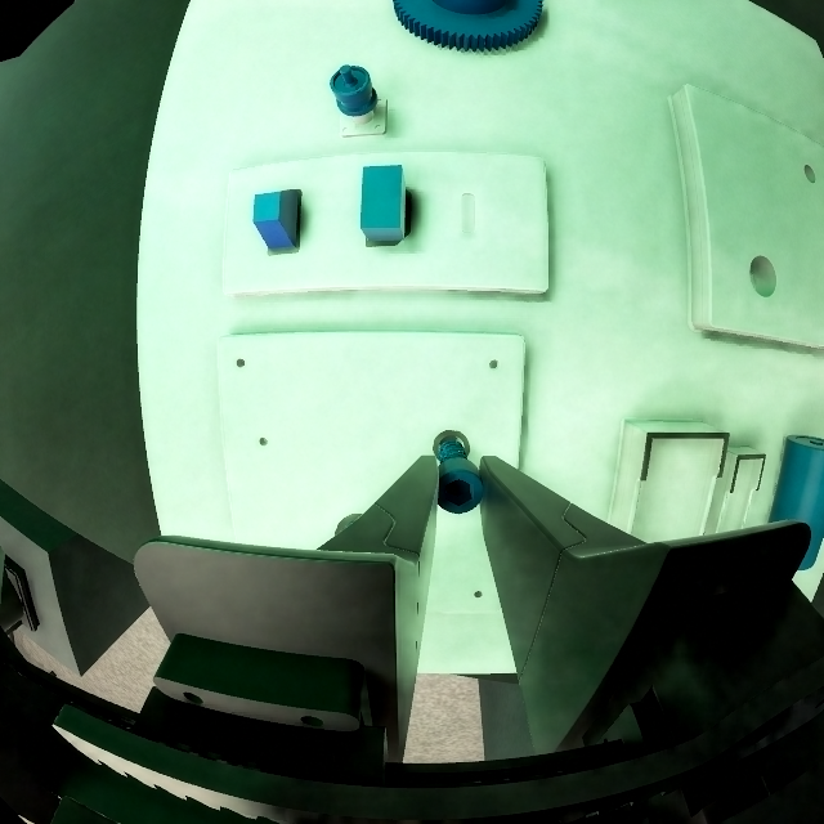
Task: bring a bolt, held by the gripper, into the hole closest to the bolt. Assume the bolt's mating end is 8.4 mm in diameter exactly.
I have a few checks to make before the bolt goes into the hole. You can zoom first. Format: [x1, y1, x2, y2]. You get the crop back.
[380, 380, 510, 510]
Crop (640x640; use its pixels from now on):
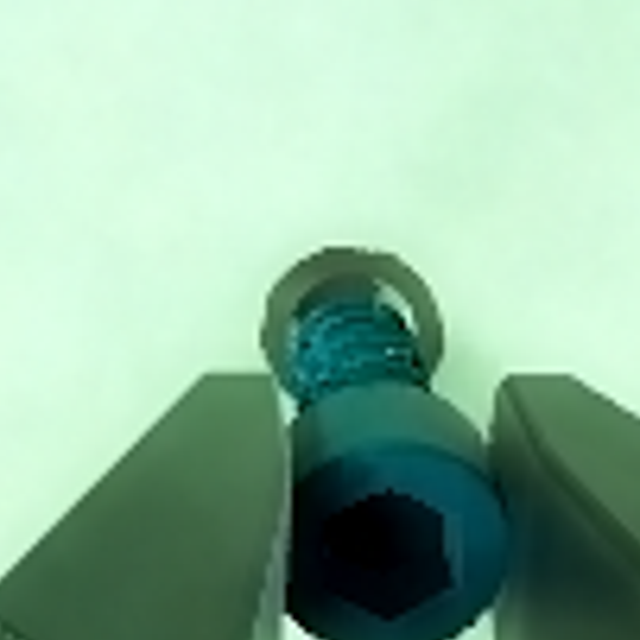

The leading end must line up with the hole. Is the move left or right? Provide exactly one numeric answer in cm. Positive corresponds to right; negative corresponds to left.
0.01

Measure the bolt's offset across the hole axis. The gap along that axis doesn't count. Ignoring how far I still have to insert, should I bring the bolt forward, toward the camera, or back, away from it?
I should bring it back.

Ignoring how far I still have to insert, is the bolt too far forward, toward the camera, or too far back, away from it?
It's too far forward.

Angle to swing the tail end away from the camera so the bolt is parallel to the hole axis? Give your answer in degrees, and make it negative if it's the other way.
-6

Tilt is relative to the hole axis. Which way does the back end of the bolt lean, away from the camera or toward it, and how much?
Away from the camera, 6 degrees.
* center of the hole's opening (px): (351, 334)
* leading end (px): (352, 353)
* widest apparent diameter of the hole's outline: 126 px
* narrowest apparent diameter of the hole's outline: 119 px
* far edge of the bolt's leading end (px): (358, 412)
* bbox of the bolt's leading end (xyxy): [288, 293, 416, 412]
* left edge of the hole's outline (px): (288, 341)
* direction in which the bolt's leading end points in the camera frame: [0.03, -0.29, 0.96]
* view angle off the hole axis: 16°
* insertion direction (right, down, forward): [0.06, -0.18, 0.98]
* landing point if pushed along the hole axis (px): (347, 305)
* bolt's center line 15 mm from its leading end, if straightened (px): (360, 426)
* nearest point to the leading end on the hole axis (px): (357, 385)
